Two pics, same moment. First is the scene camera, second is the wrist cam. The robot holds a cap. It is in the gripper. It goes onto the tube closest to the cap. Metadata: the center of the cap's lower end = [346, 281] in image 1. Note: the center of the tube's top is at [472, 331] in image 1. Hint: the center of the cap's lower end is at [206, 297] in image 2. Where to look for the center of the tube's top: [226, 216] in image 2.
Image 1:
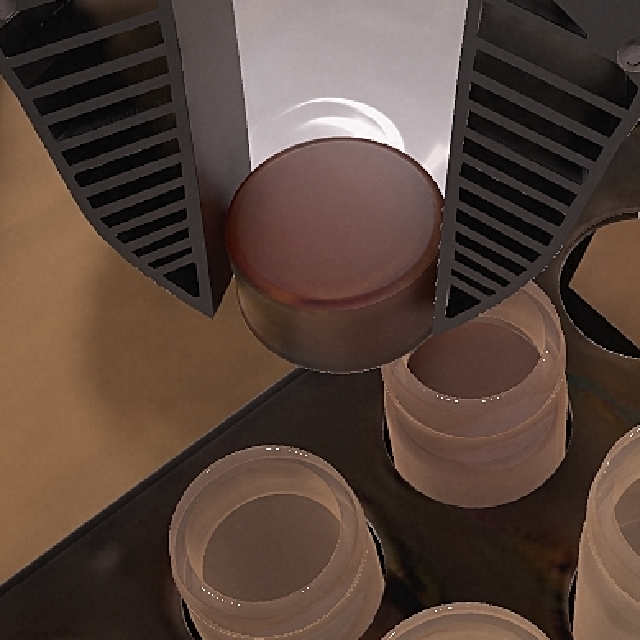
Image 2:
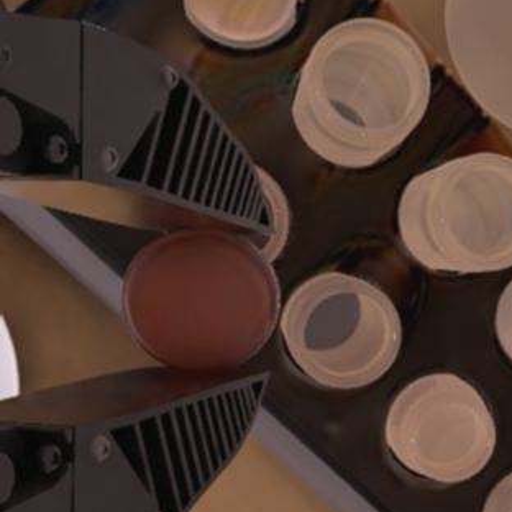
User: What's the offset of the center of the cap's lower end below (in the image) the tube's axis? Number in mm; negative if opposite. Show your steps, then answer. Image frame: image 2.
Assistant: Bottom at [206, 297], tube at [226, 216]
Gap along the axis ≈ 6.0 mm
Pushed straight on, it lands at [207, 296]
Its miss has a component of 79.9 px down in the image
Scale that way ≈ 4.48 px/mm
Offset = 79.9 / 4.48 = 17.8 mm
So: +17.8

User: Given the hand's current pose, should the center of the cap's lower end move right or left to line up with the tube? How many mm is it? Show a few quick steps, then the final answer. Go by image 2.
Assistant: Bottom at [206, 297], tube at [226, 216]
Gap along the axis ≈ 6.0 mm
Pushed straight on, it lands at [207, 296]
Its miss has a component of 21.2 px left
Scale that way ≈ 4.74 px/mm
Offset = 21.2 / 4.74 = 4.5 mm
So: 4.5 mm right
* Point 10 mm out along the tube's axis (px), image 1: [469, 294]
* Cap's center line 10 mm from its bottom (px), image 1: [340, 240]
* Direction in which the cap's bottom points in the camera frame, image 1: [-0.05, 0.54, 0.84]
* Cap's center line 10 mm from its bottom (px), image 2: [203, 299]
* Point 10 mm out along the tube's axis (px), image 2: [224, 214]
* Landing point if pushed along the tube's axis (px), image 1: [351, 304]
